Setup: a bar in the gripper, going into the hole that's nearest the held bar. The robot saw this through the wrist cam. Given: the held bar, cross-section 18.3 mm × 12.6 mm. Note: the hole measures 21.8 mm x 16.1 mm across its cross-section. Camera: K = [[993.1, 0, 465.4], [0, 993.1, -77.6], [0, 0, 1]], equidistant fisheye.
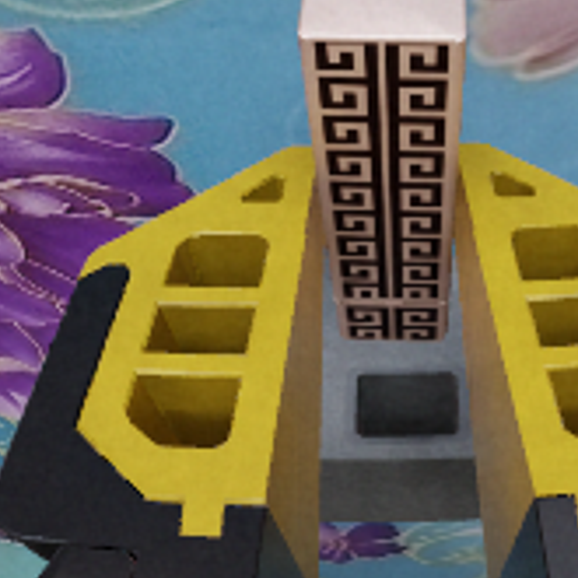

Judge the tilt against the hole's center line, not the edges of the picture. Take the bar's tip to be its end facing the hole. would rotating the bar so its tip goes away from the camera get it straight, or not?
no

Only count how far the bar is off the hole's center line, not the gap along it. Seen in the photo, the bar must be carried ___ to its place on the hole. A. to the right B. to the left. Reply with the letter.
A

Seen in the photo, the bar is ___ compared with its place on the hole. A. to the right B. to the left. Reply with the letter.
B

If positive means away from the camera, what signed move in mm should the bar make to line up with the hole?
+7.3 mm
